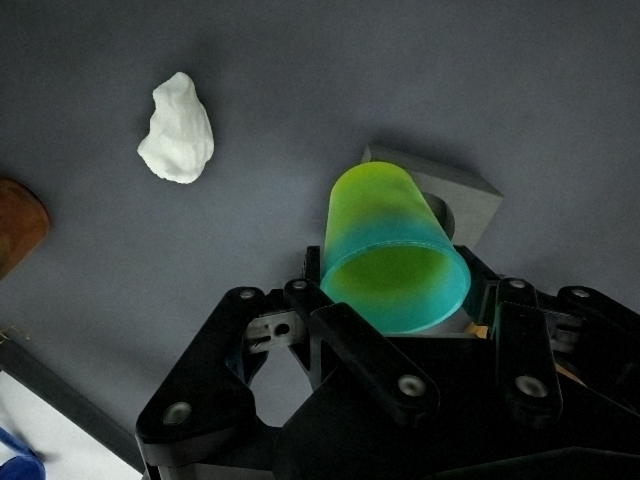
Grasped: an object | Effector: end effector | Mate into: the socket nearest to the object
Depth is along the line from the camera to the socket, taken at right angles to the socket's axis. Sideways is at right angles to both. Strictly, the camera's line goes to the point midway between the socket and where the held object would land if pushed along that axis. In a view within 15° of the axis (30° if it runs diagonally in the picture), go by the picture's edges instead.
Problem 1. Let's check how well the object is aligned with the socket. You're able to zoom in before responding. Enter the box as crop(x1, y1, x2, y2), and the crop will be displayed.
crop(190, 90, 520, 420)
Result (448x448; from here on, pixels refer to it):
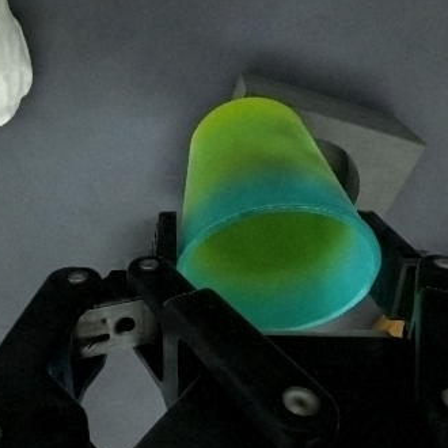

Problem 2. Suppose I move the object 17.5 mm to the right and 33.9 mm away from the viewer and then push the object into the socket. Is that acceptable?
Not yet. Swing the object's back end 13° toward the viewer, pivoting on its leading end. Then make that move, and slide it straight in.
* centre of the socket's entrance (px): [300, 191]
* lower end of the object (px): [247, 146]
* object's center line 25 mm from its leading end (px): [254, 181]
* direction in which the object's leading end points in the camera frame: [0.00, -0.67, 0.74]
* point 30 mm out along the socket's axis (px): [312, 224]
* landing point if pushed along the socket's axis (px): [246, 140]
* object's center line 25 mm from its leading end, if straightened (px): [251, 170]
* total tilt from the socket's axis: 13°
